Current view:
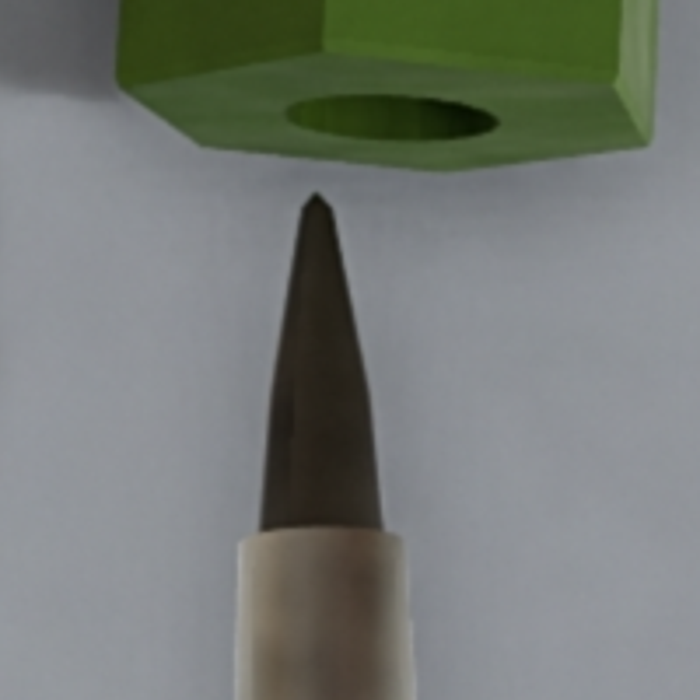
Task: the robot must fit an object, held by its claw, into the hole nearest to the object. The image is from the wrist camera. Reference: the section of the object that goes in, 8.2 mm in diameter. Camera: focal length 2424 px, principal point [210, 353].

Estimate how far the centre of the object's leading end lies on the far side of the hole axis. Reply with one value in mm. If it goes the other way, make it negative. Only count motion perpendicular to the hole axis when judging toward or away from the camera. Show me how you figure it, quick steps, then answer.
Leading end at [315, 189], hole at [390, 119]
Gap along the axis ≈ 4.3 mm
Pushed straight in, it lands at [320, 99]
Its miss has a component of 15.8 px closer to the camera
Scale that way ≈ 4.53 px/mm
Offset = 15.8 / 4.53 = 3.5 mm
Answer: -3.5
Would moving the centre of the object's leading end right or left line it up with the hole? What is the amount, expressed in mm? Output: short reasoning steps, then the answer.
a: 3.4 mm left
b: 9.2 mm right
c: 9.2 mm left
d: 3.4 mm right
Leading end at [315, 189], hole at [390, 119]
Gap along the axis ≈ 4.3 mm
Pushed straight in, it lands at [320, 99]
Its miss has a component of 70.8 px left
Scale that way ≈ 21.02 px/mm
Offset = 70.8 / 21.02 = 3.4 mm
Answer: d
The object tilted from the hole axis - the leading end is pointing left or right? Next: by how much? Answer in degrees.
4 degrees left
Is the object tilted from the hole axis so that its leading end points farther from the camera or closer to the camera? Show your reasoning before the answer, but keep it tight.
If it were straight, the object would be seen about 80° from end-on
It's seen about 71° from end-on
Its back end leans 80 - 71 = 9° closer to the camera, so its leading end points farther from the camera
Answer: farther
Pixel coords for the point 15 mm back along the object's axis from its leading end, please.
[321, 503]
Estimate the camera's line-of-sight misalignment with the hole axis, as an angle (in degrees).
78
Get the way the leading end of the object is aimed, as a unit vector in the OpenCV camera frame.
[-0.01, -0.96, 0.27]
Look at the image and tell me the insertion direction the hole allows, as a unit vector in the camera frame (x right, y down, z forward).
[0.06, -0.99, 0.11]
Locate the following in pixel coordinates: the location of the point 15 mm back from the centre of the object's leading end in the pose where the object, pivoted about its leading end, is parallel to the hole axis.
[298, 510]
